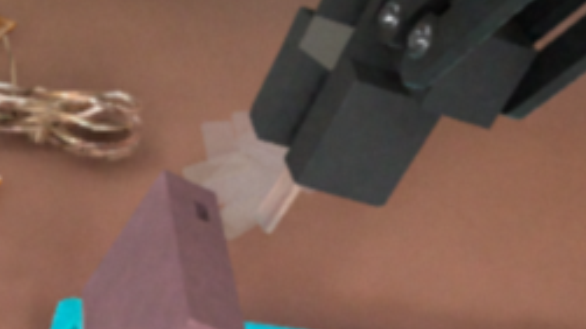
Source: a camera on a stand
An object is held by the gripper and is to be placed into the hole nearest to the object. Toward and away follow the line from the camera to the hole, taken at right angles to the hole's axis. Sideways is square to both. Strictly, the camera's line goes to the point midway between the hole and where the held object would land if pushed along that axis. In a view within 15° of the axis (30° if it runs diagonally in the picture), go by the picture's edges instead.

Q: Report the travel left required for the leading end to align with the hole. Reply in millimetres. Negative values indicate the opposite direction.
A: 8.9
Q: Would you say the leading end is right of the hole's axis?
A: Yes
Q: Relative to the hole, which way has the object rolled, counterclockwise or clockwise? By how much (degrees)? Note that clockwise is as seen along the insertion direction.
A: Can't tell exactly from this view: somewhere between 6 deg clockwise and 35 deg counterclockwise. A closer look or another angle would help.
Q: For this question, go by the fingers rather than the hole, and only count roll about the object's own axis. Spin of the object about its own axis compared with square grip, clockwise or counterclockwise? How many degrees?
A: Can't tell exactly from this view: probably between 2 deg counterclockwise and 42 deg counterclockwise. A closer look or another angle would help.
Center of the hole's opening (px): (201, 211)
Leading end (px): (262, 225)
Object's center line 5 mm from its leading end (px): (278, 200)
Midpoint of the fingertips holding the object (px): (302, 177)
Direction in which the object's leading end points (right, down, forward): [-0.45, 0.71, 0.54]
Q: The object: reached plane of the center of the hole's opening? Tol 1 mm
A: No
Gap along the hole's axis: 3.8 mm
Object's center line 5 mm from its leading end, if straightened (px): (280, 200)
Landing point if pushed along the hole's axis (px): (248, 243)
